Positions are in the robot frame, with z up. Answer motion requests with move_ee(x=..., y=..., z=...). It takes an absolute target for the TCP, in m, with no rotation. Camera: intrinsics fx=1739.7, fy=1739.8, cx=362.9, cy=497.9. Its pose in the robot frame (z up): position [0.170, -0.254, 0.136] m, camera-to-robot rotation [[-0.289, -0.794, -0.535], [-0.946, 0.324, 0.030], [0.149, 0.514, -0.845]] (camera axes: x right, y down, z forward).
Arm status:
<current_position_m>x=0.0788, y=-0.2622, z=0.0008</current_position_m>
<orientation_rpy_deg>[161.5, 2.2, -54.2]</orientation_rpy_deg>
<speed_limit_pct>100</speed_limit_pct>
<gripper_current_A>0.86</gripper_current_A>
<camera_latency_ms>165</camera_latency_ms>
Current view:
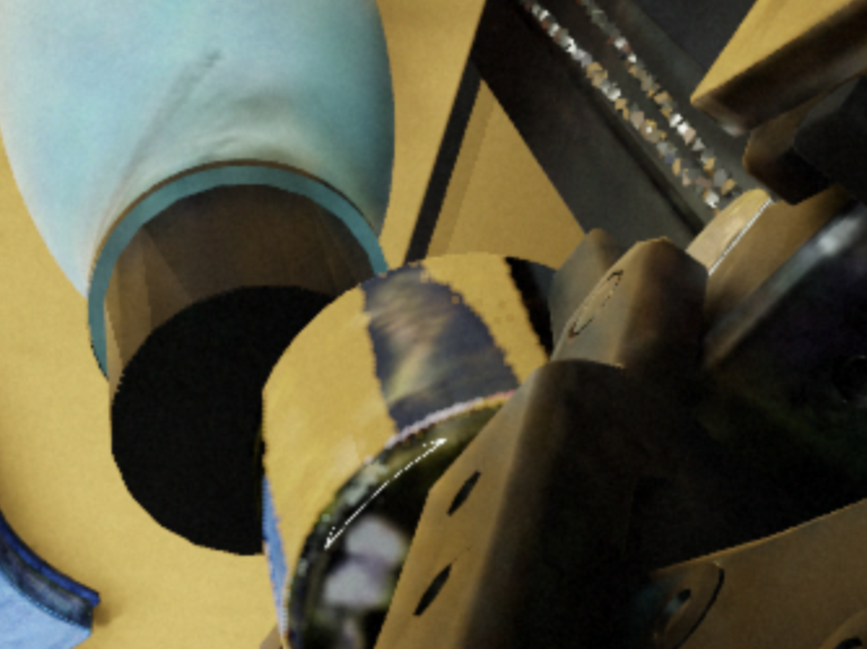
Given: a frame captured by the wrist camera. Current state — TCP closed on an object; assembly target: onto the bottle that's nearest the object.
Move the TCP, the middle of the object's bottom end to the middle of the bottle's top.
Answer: move_ee(x=0.0730, y=-0.2442, z=-0.0250)
